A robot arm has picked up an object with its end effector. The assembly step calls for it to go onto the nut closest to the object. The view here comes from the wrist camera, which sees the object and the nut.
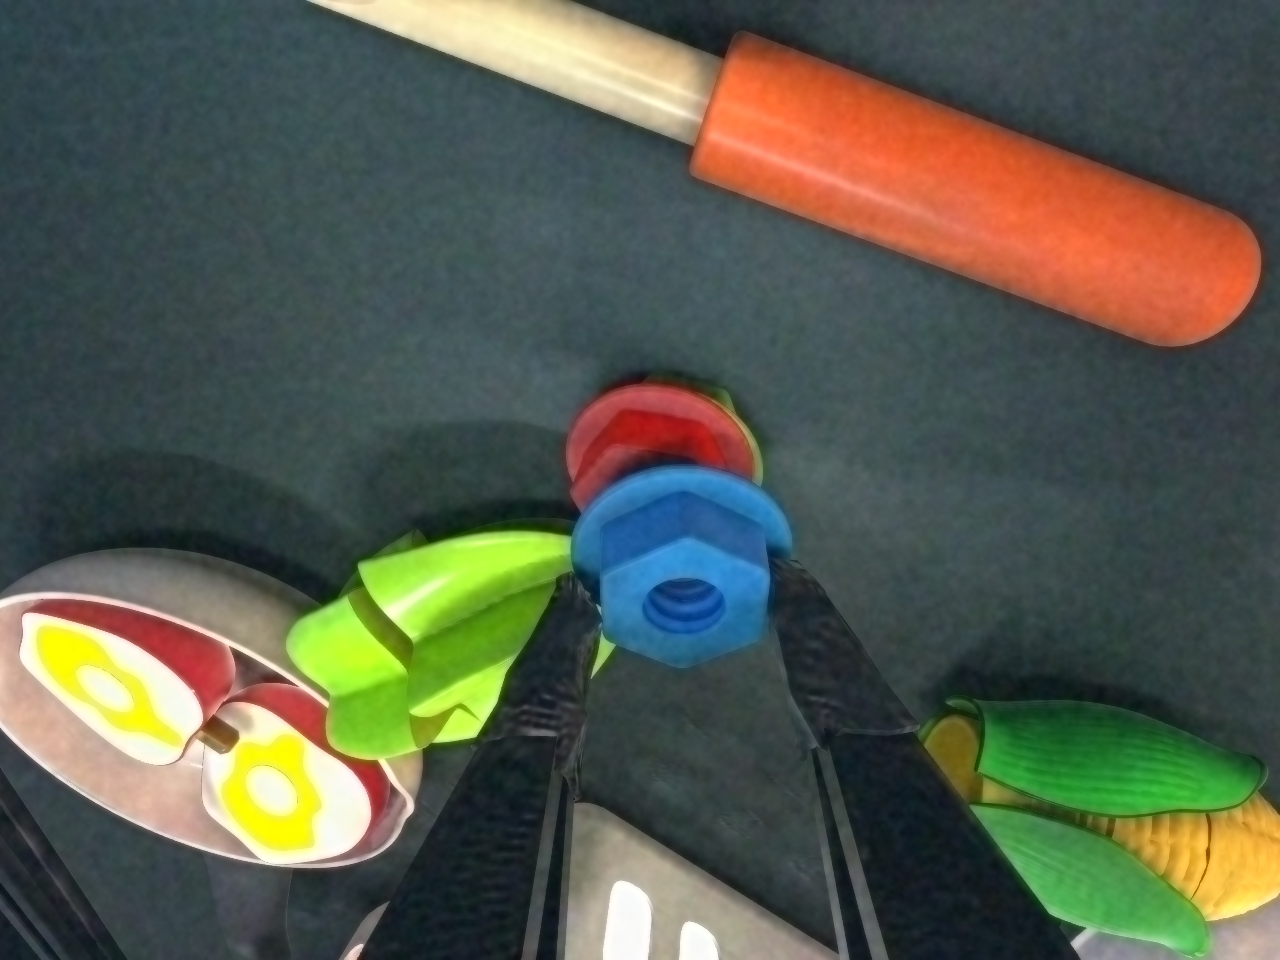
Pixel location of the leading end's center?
(680, 548)

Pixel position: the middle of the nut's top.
(646, 507)

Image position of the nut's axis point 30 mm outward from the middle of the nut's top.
(608, 641)

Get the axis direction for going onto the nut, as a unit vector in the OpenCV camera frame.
[0.19, -0.62, 0.76]

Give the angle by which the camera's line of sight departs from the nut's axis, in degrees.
42°

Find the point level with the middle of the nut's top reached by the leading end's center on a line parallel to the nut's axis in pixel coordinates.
(691, 503)

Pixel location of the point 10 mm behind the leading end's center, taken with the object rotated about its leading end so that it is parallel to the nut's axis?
(670, 593)

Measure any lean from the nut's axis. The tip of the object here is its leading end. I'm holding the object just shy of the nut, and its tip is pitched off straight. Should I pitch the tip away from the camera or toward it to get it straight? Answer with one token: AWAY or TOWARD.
TOWARD

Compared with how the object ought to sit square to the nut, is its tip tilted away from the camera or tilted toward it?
Away from the camera

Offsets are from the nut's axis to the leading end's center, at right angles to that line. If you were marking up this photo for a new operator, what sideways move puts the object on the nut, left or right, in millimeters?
Left, 7 mm

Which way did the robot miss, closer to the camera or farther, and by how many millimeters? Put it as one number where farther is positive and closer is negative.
-4 mm

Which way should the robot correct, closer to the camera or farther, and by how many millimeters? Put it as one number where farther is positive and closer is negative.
+4 mm
